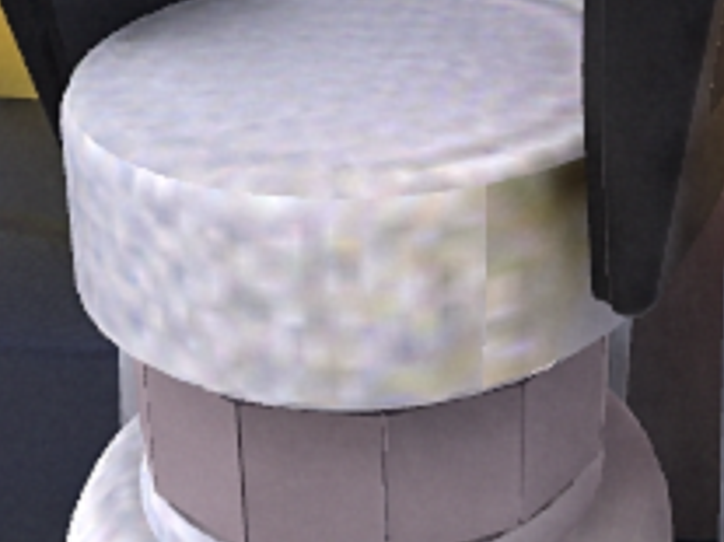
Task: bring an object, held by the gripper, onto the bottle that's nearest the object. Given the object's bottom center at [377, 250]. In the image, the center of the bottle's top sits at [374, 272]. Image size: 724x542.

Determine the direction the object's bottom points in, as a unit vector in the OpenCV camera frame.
[-0.01, 0.94, 0.34]

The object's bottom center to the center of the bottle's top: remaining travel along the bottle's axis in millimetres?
2.7 mm

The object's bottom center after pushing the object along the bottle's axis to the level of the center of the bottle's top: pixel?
[378, 287]

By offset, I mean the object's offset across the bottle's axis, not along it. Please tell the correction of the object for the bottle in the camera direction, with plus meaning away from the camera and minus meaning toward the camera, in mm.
+2.0 mm

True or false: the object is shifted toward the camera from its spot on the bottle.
True

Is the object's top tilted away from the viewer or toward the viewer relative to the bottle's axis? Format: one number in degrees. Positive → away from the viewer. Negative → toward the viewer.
-0.8

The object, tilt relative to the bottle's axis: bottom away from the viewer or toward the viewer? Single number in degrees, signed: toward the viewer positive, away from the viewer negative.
-0.8

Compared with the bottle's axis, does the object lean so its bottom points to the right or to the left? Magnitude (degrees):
0.5° right
